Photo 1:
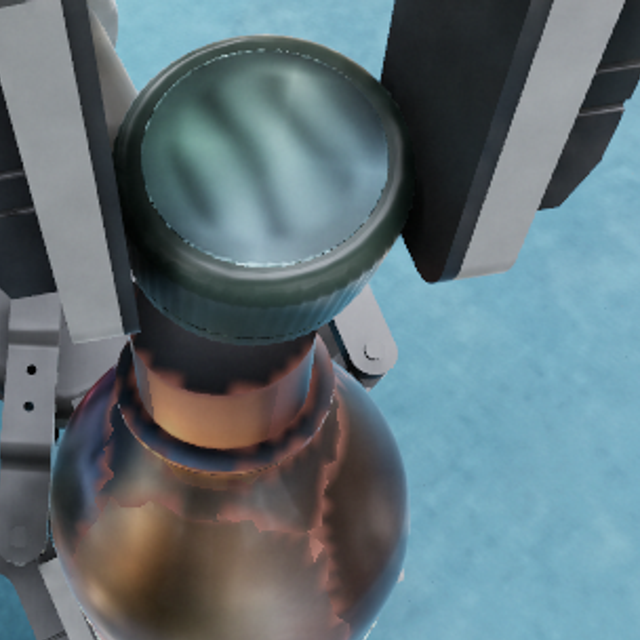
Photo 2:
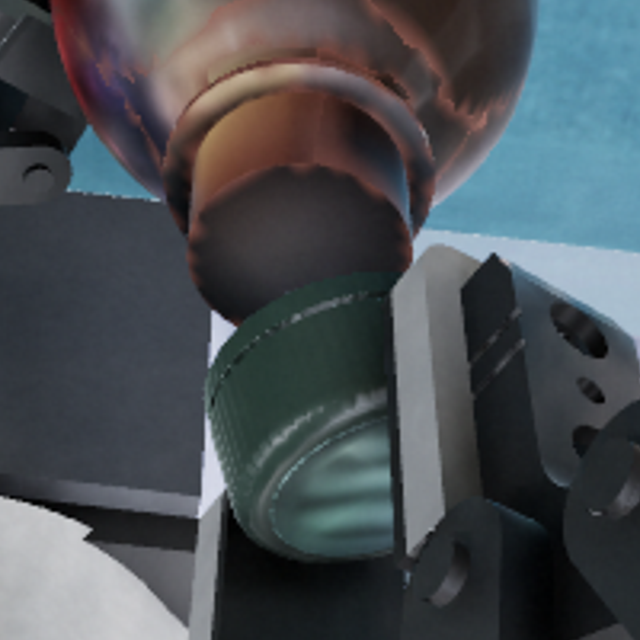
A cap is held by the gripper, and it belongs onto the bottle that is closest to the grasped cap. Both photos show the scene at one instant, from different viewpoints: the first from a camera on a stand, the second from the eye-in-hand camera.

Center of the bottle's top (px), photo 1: [221, 315]
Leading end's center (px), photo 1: [247, 227]
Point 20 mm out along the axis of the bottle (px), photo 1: [219, 207]
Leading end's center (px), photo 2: [338, 367]
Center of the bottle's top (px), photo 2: [300, 258]
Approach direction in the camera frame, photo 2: [-0.07, -0.73, 0.68]
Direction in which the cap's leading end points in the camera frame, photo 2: [-0.33, -0.80, 0.50]
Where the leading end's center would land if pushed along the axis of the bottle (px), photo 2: [335, 253]
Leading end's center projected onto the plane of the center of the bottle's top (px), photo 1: [245, 329]
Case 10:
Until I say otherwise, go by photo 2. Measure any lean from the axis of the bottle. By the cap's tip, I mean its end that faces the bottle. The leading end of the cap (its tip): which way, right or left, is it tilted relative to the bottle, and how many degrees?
Left, 15.8°
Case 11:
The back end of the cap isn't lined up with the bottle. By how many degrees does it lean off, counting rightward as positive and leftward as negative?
+15.8°
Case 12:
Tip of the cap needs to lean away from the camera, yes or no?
Yes
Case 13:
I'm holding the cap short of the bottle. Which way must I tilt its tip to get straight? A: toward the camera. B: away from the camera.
B
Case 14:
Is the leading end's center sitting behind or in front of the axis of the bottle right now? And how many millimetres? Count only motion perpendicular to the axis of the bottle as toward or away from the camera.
1 mm in front
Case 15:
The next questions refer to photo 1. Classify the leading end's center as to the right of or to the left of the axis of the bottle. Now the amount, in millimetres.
3 mm right
